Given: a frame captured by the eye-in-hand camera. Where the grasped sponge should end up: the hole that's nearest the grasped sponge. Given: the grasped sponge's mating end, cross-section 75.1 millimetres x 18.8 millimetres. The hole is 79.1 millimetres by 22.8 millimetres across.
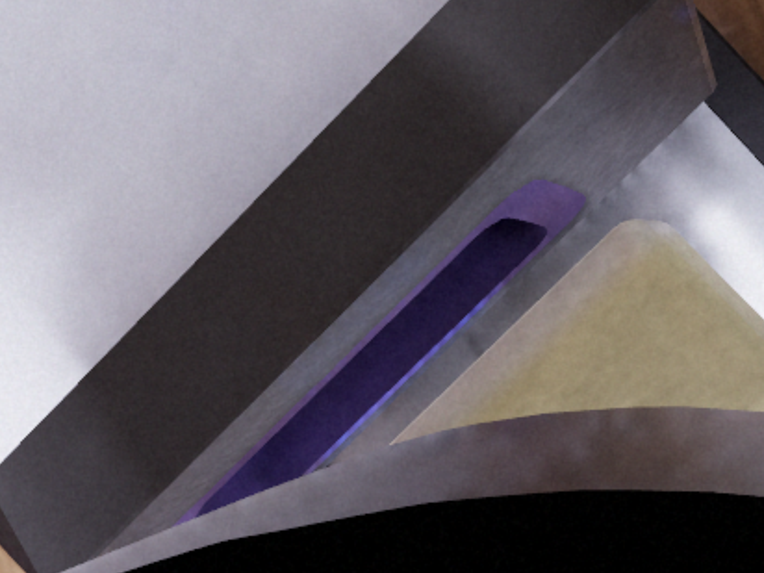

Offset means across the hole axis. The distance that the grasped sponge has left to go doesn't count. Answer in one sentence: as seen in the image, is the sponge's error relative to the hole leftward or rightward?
Its error is rightward.
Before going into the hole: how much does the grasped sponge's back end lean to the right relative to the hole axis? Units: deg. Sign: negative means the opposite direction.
1.2
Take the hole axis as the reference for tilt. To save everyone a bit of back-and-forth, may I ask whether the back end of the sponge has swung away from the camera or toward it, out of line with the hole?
Away
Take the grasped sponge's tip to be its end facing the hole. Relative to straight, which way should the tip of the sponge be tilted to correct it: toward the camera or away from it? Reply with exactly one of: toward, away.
away
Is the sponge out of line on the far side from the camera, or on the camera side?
On the camera side, 5.0 mm.
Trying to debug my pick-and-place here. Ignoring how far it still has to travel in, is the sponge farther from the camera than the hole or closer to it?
Closer
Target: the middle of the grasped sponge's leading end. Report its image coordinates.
[489, 355]
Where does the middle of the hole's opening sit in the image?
[375, 371]
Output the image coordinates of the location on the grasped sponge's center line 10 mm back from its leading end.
[528, 399]
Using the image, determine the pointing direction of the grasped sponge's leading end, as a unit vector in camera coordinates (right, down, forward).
[-0.65, -0.72, 0.25]
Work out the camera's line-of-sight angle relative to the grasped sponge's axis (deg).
77.3 deg
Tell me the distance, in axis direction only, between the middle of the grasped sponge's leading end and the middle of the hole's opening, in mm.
13.0 mm
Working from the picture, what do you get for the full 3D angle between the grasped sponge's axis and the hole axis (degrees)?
5.4 deg
